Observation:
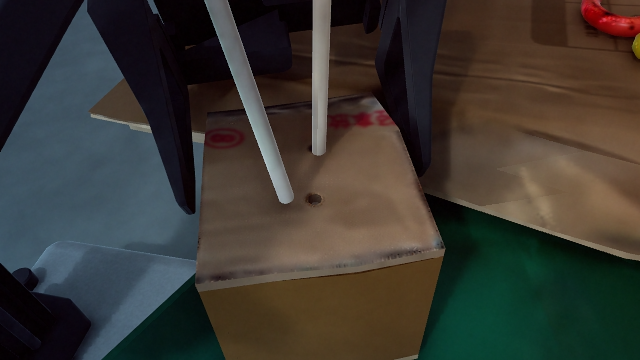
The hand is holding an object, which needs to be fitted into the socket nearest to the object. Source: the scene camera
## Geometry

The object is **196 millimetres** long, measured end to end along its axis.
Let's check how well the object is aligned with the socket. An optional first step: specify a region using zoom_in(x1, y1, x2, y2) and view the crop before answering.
zoom_in(240, 120, 360, 240)
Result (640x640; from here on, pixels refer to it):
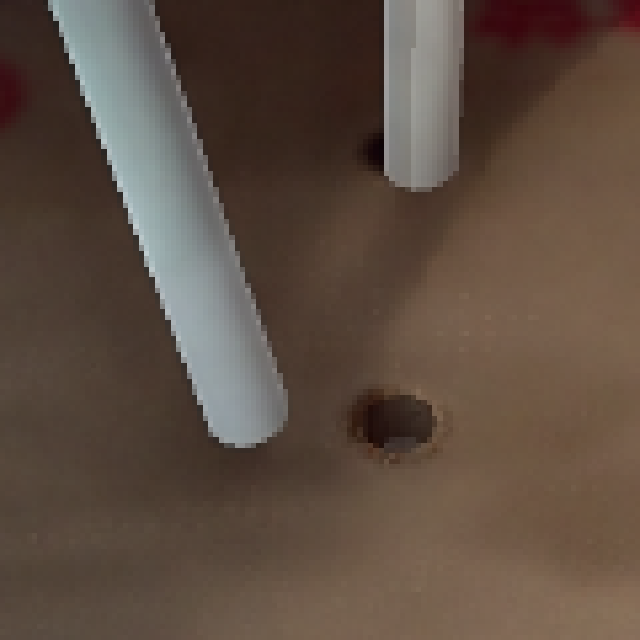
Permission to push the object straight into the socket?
No. Tilt the object's upper end 7 degrees to the right and 3 degrees toward the viewer, pivoting on its bottom. Shift the object 8.5 mm to the right and 1.2 mm away from the viewer. Then slide it straight in.
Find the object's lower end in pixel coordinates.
[251, 423]
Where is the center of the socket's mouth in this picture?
[398, 423]
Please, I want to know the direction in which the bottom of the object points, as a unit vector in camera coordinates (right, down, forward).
[0.19, 0.70, 0.69]
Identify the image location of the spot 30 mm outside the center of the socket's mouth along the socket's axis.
[360, 37]
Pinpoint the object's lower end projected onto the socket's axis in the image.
[394, 389]
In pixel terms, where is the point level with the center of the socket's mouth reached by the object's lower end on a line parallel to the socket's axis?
[257, 458]
